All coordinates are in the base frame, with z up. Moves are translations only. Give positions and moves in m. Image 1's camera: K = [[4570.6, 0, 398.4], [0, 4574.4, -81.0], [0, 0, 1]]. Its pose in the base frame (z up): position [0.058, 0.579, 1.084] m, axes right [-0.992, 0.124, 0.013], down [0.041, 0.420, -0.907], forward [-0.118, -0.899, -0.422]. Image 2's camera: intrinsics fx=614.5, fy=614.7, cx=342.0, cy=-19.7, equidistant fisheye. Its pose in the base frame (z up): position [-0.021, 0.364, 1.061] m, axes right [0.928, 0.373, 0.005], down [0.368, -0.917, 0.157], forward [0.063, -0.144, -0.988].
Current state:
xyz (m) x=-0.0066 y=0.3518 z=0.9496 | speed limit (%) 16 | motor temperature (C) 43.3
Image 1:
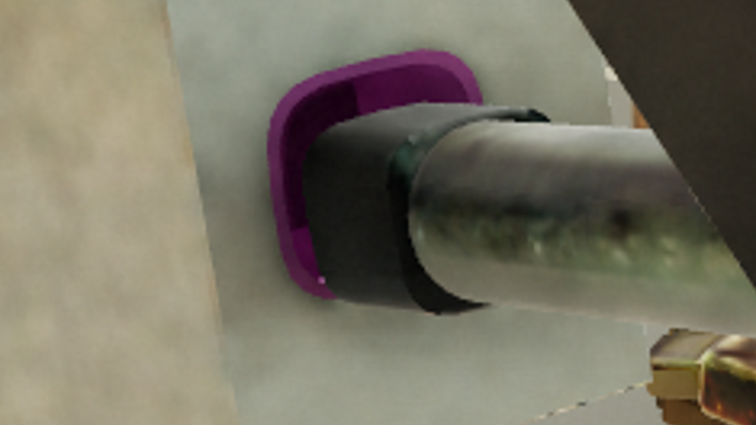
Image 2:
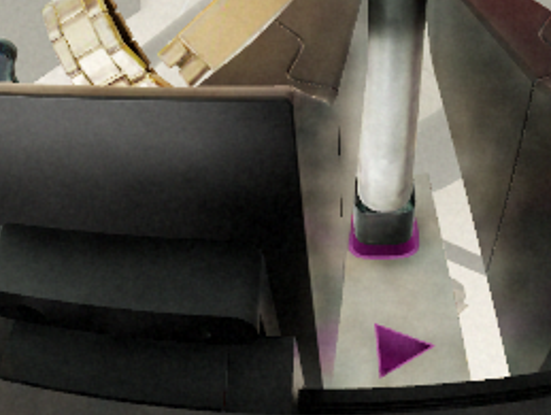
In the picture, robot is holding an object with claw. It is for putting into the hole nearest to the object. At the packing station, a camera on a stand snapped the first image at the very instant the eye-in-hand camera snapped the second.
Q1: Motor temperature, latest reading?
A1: 43.3 C
